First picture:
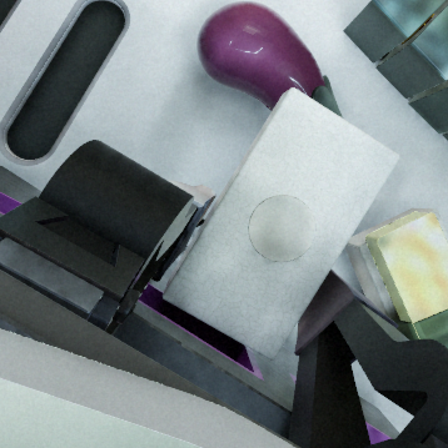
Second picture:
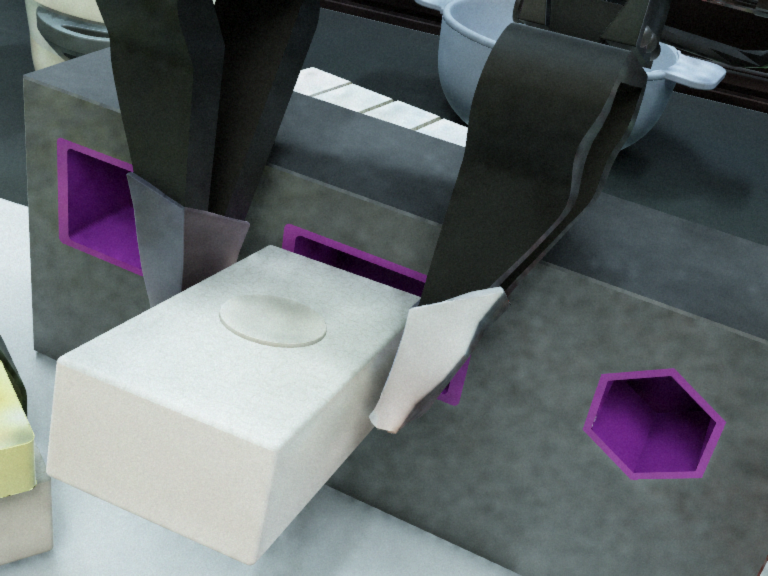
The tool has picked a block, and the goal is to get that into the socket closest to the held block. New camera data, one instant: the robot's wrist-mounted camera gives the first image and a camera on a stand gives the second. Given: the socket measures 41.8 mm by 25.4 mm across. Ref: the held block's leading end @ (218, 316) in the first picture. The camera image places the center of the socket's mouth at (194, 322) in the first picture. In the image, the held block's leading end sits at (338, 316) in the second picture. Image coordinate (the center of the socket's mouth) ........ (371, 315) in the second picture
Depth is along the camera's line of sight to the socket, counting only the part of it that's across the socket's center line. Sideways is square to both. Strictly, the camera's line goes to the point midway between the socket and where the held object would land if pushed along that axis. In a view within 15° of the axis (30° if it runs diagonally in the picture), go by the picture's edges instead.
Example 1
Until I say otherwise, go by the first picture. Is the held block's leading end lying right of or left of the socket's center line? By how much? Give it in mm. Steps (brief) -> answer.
Leading end at (218, 316), socket at (194, 322)
Gap along the axis ≈ 5.8 mm
Pushed straight in, it lands at (208, 332)
Its miss has a component of 17.1 px right
Scale that way ≈ 3.22 px/mm
Offset = 17.1 / 3.22 = 5.3 mm
So: 5.3 mm right
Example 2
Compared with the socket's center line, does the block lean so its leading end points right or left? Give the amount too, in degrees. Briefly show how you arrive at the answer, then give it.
Leading end at (218, 316)
50 mm back along its center line: (302, 181)
If it were straight, that would be at (304, 184)
The difference has a component of 3.0 px left
At about 3.13 px/mm, that's 3.0 / 3.13 = 1.0 mm
Its tail end leans asin(1.0 / 50) = 1° that way, so its leading end points right
So: 1° right
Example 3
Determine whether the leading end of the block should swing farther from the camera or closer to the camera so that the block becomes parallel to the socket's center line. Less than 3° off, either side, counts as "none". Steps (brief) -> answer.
If it were straight, the block would be seen about 80° from end-on
It's seen about 70° from end-on
Its tail end leans 80 - 70 = 10° closer to the camera, so its leading end points farther from the camera
So: closer
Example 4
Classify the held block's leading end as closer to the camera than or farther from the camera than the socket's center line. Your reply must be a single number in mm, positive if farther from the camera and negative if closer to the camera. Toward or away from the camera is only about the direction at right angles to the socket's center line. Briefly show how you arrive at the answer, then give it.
The first picture: leading end at (218, 316), socket at (194, 322)
The second picture: leading end at (338, 316), socket at (371, 315)
Let g be the gap along the axis, d the offset away from the first picture's camera, and s the offset to the right in the first picture
s ≈ 5.3 mm
In the first picture it looks 5.7 mm out along the axis: 0.98 g + 0.21 d = 5.7
In the second picture it looks 5.2 mm out along the axis: 0.62 g + 0.74 d + 0.26 s = 5.2
Solving: g = 5.7 mm, d = 0.4 mm
So: 0.4
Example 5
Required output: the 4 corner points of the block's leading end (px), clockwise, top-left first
(170, 274), (267, 330), (273, 363), (160, 298)
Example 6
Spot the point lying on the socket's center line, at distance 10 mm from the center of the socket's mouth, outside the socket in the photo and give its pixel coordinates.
(212, 295)
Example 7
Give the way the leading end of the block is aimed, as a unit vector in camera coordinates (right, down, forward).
[-0.53, 0.85, 0.01]
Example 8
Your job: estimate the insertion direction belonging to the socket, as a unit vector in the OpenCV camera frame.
[-0.55, 0.82, -0.16]
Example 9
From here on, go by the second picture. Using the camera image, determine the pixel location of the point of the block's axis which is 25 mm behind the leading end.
(288, 355)
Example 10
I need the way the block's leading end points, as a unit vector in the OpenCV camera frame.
[0.35, -0.28, 0.89]
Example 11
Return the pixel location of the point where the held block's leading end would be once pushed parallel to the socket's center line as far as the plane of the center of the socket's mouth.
(350, 304)
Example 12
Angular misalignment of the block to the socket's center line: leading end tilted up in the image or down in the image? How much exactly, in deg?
2° down
